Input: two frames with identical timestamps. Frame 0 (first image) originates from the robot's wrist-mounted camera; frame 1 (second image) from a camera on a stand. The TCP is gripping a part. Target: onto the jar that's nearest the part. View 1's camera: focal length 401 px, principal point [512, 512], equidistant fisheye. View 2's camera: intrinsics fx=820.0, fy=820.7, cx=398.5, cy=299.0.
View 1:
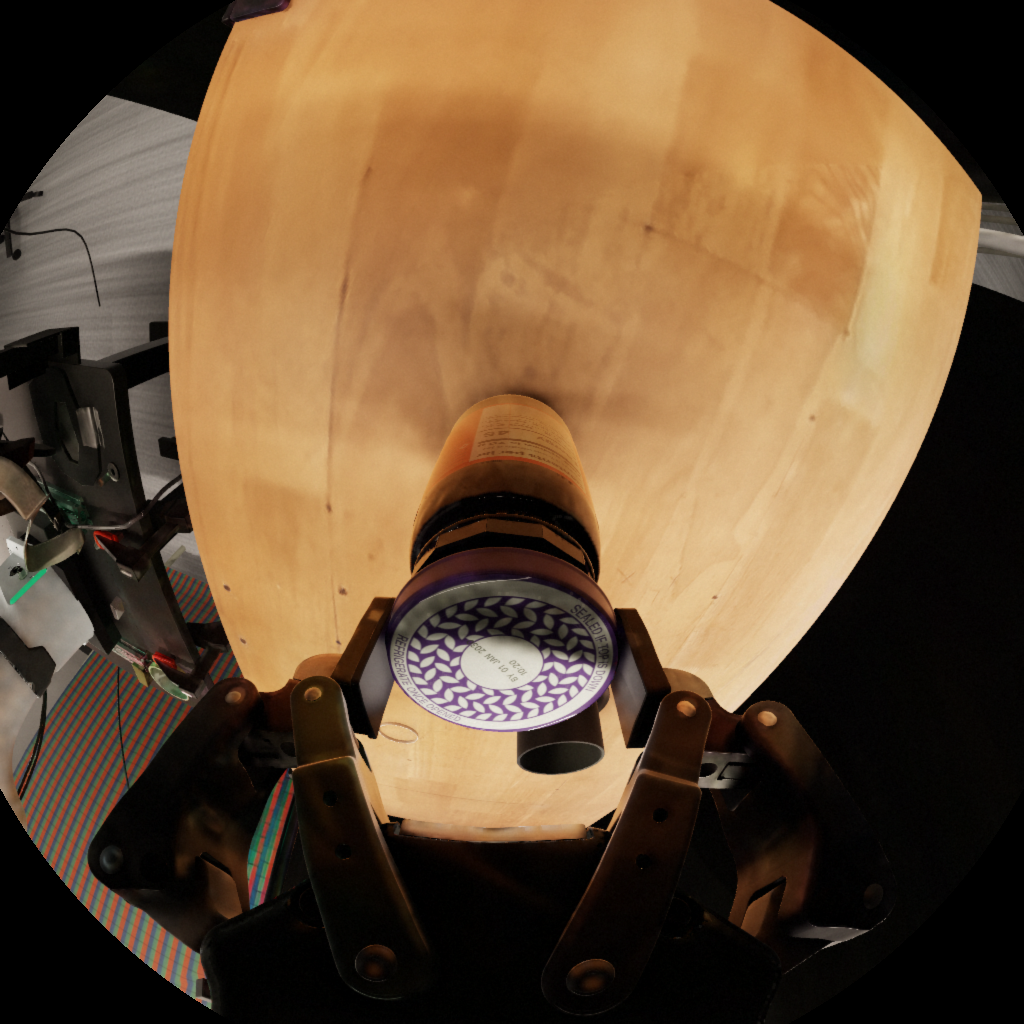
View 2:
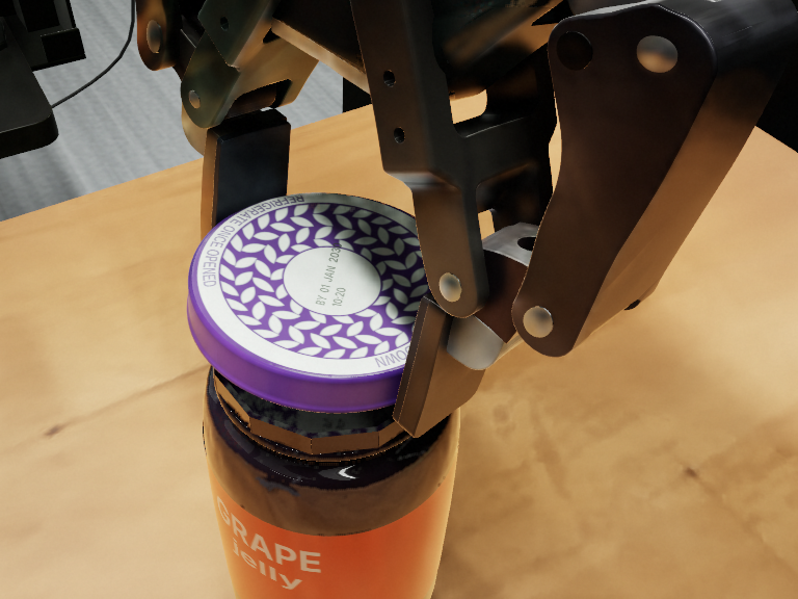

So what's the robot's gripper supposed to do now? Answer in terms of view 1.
Swing the part's tail end 6 degrees away from the camera, pivoting on its leading end. Move the part 0.05 cm left and 0.08 cm toward the camera. Then guide it straight on.
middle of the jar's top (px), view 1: [502, 610]
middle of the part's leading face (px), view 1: [502, 643]
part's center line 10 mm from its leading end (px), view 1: [501, 668]
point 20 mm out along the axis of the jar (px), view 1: [499, 660]
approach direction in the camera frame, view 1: [0.02, -0.52, 0.86]
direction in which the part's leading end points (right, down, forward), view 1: [0.01, -0.43, 0.90]
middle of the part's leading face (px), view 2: [330, 305]
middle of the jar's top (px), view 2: [332, 339]
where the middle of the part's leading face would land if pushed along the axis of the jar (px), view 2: [330, 341]
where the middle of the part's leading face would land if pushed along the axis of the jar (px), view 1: [504, 612]
